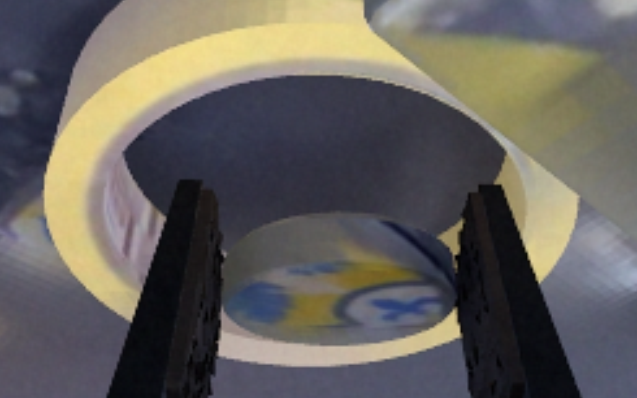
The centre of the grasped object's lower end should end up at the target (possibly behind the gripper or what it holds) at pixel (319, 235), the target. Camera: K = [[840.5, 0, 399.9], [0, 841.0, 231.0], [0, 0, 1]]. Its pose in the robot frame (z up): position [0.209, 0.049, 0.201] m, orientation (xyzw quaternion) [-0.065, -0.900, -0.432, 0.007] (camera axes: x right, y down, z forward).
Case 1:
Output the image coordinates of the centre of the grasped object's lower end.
x=340, y=258
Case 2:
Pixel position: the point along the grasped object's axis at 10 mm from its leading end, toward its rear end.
x=340, y=306
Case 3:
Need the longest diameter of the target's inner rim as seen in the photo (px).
423
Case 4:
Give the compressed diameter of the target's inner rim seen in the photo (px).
268
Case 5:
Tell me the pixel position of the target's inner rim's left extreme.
x=106, y=239
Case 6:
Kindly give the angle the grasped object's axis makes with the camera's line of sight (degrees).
67
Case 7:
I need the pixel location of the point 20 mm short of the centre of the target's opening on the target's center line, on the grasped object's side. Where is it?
x=320, y=321
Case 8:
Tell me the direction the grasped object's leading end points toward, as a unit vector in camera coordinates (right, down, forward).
[-0.04, -0.90, 0.43]
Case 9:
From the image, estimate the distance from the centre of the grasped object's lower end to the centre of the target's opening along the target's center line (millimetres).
5
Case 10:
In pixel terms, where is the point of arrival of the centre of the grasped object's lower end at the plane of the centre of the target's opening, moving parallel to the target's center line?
x=339, y=238
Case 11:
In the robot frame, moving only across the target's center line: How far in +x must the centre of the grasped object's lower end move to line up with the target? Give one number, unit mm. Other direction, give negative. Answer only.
4
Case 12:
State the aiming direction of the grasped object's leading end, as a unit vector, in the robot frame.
[-0.06, -0.23, -0.97]
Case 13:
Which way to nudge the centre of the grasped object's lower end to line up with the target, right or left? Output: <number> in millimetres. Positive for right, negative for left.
-4
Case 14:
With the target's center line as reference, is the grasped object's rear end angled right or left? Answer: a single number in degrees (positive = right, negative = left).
-1
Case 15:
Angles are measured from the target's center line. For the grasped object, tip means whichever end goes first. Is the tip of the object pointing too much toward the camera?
Yes
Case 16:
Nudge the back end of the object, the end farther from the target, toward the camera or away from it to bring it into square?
Toward the camera
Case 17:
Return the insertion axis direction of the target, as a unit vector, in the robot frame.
[0.00, 0.00, -1.00]
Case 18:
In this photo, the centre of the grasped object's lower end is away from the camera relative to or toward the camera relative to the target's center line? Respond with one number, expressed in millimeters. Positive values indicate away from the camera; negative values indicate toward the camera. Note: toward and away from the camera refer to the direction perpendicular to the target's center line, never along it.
1
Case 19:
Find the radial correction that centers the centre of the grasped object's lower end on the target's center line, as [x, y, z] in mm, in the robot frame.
[3.6, -1.8, 0.0]
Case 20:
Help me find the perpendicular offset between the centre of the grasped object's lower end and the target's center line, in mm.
4
